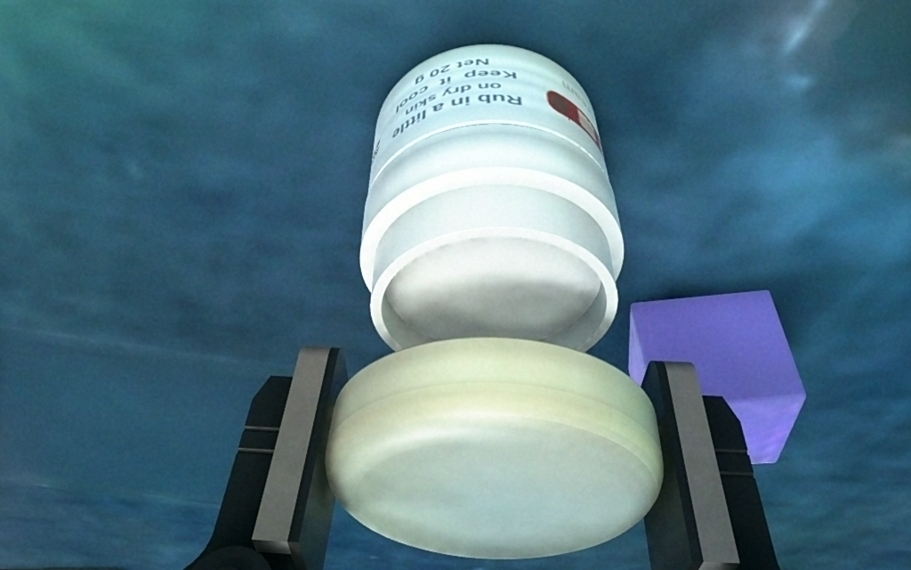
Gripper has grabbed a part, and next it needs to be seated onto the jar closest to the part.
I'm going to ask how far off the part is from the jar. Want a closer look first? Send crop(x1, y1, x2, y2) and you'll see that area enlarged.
crop(290, 130, 720, 560)
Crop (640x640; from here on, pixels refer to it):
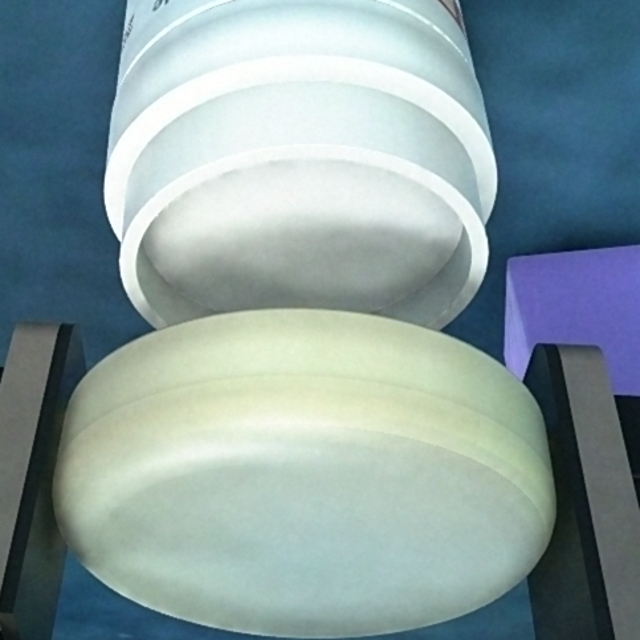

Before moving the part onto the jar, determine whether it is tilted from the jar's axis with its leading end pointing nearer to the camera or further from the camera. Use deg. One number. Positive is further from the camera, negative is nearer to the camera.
1

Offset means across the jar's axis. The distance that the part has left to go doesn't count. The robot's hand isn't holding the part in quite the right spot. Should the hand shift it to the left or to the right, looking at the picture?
It should shift it to the right.

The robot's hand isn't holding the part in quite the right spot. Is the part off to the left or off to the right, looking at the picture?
It's off to the left.

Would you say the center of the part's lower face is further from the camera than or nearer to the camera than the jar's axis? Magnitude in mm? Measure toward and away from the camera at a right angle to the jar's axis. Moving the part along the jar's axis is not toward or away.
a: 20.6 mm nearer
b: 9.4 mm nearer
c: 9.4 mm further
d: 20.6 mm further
c

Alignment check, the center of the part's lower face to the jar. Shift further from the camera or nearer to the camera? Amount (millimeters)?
9.4 mm nearer

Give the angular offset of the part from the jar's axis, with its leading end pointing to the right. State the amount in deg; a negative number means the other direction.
3

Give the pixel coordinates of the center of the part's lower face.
x=302, y=444

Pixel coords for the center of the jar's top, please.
x=303, y=272

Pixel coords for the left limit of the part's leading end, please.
x=69, y=441

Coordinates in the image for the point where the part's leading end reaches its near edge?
x=295, y=304

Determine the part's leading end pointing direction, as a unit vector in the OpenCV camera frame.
[0.05, -0.76, 0.64]

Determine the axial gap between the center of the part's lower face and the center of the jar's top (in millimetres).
18.0

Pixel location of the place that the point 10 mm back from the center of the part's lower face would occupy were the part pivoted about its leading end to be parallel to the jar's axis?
x=305, y=525

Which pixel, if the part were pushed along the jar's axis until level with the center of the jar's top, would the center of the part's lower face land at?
x=296, y=317
